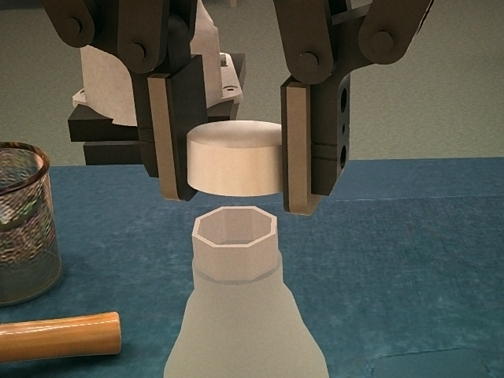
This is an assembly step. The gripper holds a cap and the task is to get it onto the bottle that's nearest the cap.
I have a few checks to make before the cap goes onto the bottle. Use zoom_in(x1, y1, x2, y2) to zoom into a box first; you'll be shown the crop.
zoom_in(160, 70, 350, 260)
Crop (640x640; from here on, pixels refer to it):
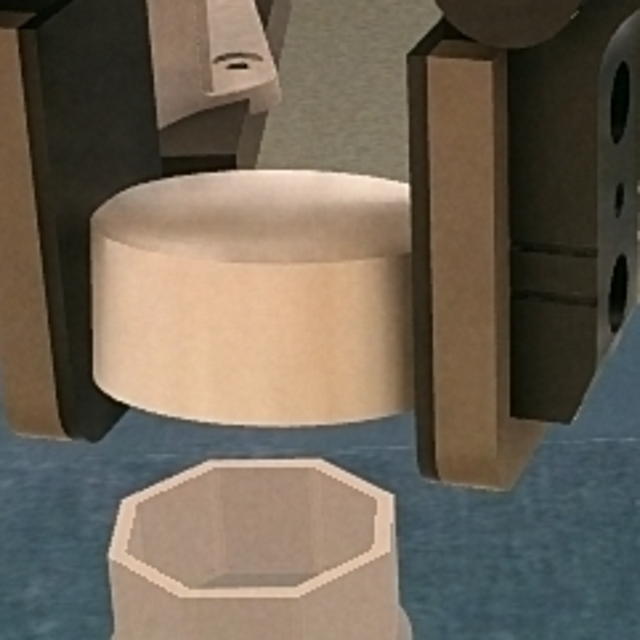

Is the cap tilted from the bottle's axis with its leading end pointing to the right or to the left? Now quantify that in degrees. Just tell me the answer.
4° left

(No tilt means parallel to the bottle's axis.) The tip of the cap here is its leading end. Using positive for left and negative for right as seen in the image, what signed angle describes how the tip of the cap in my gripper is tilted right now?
4°

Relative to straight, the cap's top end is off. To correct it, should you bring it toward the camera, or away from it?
toward

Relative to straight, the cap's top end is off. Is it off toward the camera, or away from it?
away

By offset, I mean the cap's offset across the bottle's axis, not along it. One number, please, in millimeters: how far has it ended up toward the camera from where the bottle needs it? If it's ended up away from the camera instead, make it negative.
-3.2 mm

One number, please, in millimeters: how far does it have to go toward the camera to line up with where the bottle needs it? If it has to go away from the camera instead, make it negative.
+3.2 mm
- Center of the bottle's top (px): [252, 525]
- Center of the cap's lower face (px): [277, 371]
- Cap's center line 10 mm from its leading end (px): [277, 254]
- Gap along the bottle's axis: 12.6 mm
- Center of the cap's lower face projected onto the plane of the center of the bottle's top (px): [286, 504]
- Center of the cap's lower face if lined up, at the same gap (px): [242, 391]
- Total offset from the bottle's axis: 4.4 mm
